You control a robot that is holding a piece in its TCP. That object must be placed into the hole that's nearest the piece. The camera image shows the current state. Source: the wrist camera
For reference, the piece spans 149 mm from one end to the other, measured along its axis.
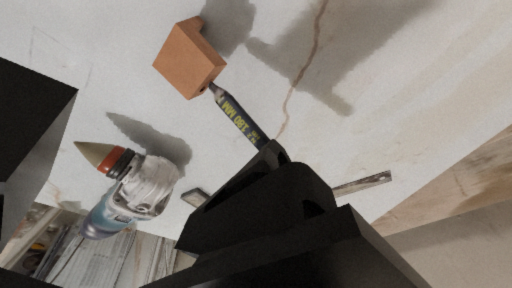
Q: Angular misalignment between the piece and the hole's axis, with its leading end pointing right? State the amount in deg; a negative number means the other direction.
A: 2

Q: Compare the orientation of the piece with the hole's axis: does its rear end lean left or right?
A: left

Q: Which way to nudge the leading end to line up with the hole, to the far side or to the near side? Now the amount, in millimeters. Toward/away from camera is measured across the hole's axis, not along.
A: Unclear from this view: probably between 10 mm to the near side and 5 mm to the far side. A closer look or another angle would help.
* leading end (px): [209, 83]
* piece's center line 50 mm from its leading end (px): [252, 132]
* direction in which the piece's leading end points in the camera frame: [-0.66, -0.74, -0.15]
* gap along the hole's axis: 1 mm
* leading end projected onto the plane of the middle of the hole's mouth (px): [208, 82]
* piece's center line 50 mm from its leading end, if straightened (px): [254, 130]
